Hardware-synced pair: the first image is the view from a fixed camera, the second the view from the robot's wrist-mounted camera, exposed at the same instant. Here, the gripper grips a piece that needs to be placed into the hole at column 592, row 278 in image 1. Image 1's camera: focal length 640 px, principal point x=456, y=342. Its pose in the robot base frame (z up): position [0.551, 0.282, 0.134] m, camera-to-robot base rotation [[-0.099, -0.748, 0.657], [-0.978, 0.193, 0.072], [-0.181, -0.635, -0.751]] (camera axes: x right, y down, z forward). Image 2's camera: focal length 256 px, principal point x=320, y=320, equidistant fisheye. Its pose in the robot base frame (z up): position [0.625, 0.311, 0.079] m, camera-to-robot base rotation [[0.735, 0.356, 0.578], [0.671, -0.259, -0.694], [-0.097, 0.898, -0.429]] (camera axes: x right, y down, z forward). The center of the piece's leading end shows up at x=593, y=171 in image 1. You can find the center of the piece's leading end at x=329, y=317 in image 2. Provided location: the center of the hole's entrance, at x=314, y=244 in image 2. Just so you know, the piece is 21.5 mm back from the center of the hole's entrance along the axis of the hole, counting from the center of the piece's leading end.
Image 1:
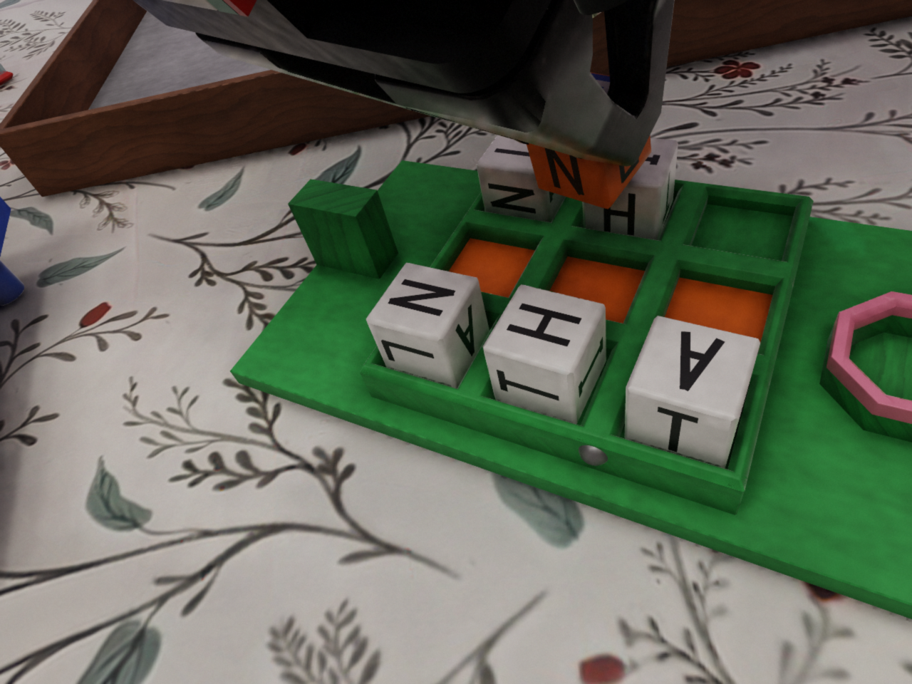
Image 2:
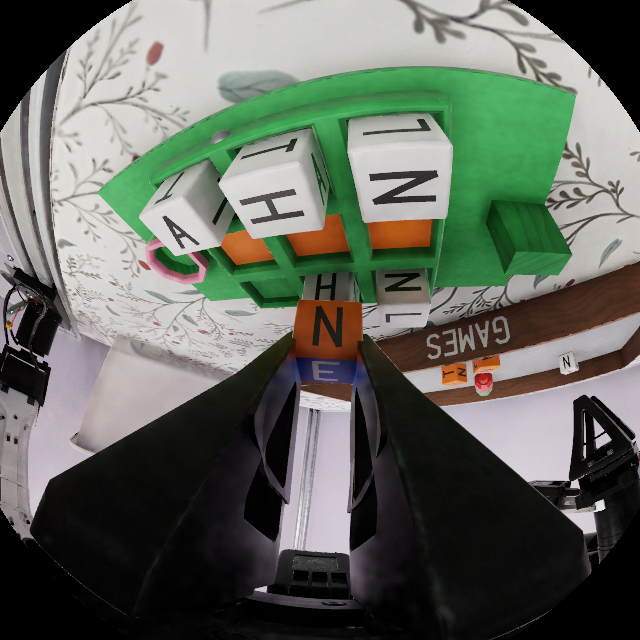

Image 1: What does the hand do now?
Swing the piece's rear end 6 degrees right and 7 degrees to the far side, pivoting on its leading end. Turn it 13 degrees counterclockwise, as seen from its rear end. Move the piece 0.9 mm left and 14.1 mm to the near side. Then slide it straight in.
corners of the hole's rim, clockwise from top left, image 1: x=564, y=239, x=653, y=255, x=625, y=322, x=531, y=301
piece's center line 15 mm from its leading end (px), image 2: x=327, y=357
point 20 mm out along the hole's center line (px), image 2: x=307, y=293
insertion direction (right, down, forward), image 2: [0.10, -0.90, 0.43]
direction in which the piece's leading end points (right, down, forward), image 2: [0.07, -0.82, 0.57]
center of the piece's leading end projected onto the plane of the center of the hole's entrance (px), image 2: x=334, y=267
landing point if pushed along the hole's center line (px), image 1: x=595, y=240

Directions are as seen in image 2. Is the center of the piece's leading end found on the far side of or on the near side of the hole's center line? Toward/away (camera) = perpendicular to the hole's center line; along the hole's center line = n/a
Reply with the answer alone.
far side

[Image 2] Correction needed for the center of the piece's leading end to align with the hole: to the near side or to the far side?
near side
